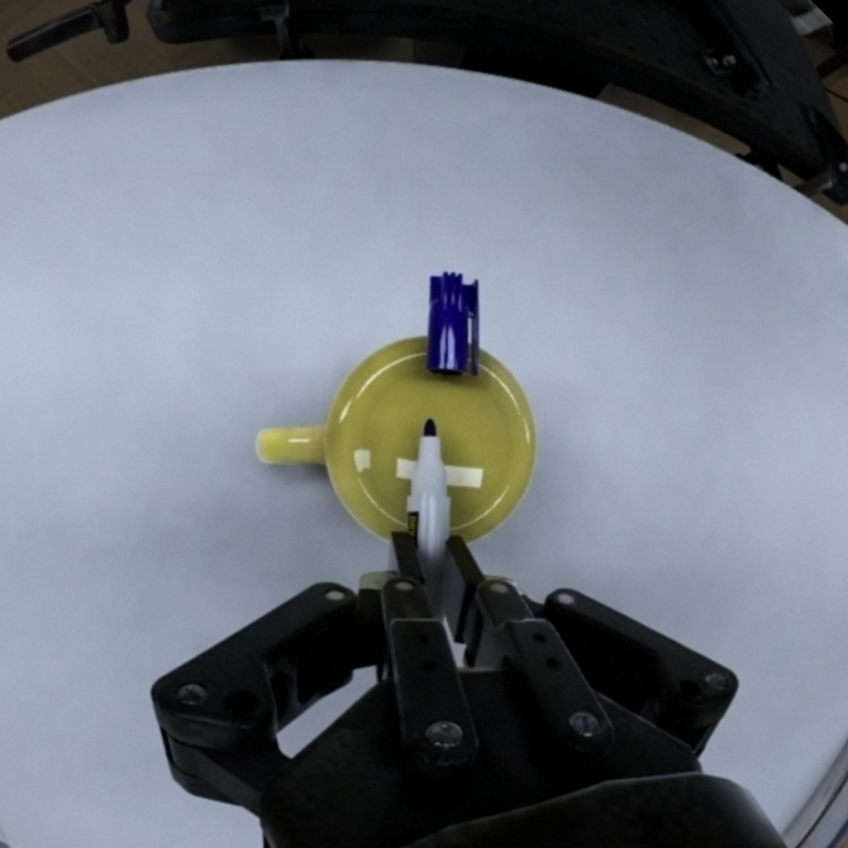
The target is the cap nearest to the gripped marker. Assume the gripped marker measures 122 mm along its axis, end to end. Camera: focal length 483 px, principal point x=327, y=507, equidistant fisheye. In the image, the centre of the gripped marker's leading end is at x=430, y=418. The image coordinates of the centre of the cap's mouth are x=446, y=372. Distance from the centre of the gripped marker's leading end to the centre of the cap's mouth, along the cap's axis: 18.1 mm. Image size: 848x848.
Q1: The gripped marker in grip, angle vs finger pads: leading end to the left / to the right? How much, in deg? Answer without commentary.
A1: 0°

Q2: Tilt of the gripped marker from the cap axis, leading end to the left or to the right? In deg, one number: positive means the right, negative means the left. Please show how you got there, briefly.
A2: Leading end at x=430, y=418
50 mm back along its center line: x=426, y=558
If it were straight, that would be at x=419, y=553
The difference has a component of 8.2 px to the right
At about 2.75 px/mm, that's 8.2 / 2.75 = 3.0 mm
Its back end leans asin(3.0 / 50) = 3° that way, so its leading end points to the left
Answer: -3

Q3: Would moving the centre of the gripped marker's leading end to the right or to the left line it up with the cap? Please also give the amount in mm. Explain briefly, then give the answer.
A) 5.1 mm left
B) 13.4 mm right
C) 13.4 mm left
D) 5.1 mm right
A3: Leading end at x=430, y=418, cap at x=446, y=372
Gap along the axis ≈ 18.1 mm
Pushed straight in, it lands at x=432, y=368
Its miss has a component of 13.8 px to the left
Scale that way ≈ 2.71 px/mm
Offset = 13.8 / 2.71 = 5.1 mm
Answer: D

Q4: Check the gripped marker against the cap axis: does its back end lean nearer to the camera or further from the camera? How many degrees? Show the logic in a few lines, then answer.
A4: If it were straight, the gripped marker would be seen about 88° from end-on
It's seen about 75° from end-on
Its back end leans 88 - 75 = 13° nearer to the camera, so its leading end points further from the camera
Answer: Nearer, 13°

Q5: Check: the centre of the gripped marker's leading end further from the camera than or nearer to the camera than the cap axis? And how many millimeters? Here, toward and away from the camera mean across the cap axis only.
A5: Hard to tell from this view: probably between 17.0 mm nearer and 2.0 mm nearer. I'd look again from closer, or from another side.
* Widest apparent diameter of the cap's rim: 35 px
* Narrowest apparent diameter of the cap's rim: 5 px
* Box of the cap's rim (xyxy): [428, 369, 463, 374]
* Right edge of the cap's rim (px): x=463, y=373
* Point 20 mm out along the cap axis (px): x=443, y=424
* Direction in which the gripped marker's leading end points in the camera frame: [0.04, -1.00, 0.06]
